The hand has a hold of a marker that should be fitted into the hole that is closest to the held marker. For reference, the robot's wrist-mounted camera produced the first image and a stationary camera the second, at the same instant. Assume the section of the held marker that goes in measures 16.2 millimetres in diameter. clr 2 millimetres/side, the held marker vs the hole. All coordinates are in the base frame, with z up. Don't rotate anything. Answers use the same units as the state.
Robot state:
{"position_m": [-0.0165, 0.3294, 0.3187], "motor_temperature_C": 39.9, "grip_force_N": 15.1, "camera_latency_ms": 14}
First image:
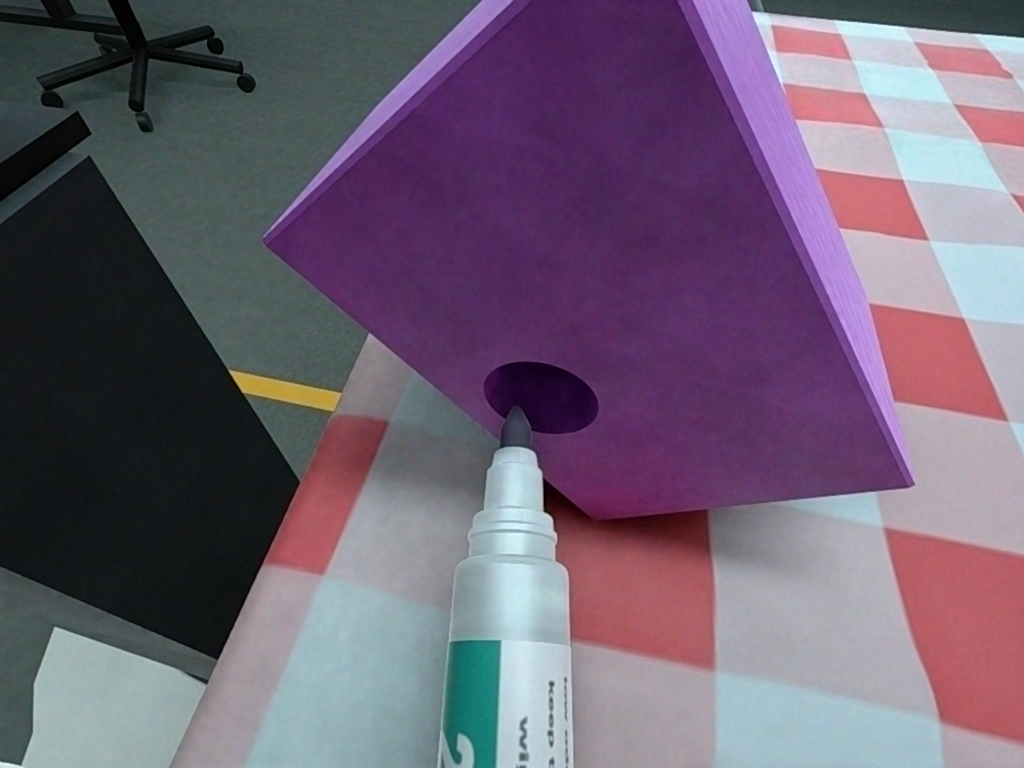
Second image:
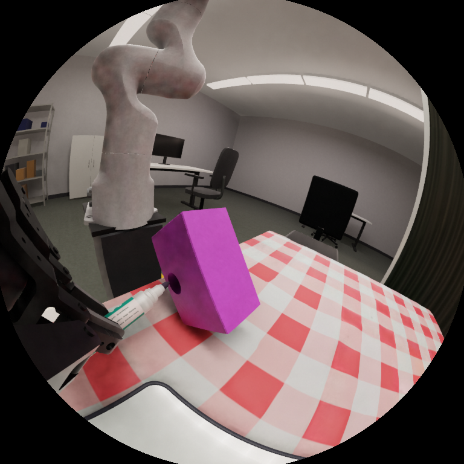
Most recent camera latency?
14 ms
